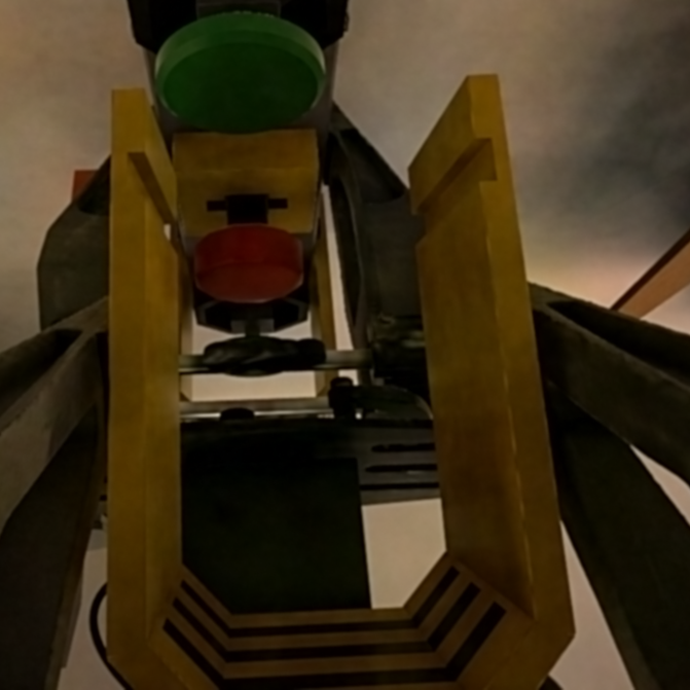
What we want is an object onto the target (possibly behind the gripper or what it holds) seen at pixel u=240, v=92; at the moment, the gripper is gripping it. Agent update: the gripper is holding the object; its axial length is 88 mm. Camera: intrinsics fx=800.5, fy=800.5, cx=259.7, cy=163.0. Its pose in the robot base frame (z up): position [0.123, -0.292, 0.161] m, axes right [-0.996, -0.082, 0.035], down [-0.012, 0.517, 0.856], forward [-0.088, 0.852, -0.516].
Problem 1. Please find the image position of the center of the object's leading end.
(297, 133)

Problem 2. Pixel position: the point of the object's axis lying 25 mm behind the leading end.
(306, 270)

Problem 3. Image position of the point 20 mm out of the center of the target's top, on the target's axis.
(243, 184)

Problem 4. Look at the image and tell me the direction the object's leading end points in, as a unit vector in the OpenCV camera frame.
[-0.04, -0.96, 0.29]

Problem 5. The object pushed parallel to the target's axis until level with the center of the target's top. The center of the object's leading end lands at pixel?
(294, 89)

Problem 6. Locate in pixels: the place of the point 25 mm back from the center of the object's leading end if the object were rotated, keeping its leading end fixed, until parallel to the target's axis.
(306, 260)

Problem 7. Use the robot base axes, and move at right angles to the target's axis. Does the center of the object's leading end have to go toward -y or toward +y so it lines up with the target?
+y

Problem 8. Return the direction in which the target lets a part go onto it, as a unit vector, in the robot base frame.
[0.00, 0.00, -1.00]

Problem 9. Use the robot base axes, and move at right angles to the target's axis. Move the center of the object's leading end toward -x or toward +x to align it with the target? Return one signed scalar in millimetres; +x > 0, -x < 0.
10

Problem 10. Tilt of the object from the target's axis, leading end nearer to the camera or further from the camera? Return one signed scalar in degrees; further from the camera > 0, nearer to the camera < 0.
-14

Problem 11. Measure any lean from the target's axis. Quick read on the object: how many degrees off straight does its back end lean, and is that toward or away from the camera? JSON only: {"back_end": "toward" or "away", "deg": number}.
{"back_end": "away", "deg": 14}

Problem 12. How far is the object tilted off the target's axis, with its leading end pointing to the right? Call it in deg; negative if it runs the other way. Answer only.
0

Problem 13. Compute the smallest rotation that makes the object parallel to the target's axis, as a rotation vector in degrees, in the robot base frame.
[14, 2, 0]

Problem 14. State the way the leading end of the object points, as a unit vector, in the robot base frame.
[0.03, -0.25, -0.97]
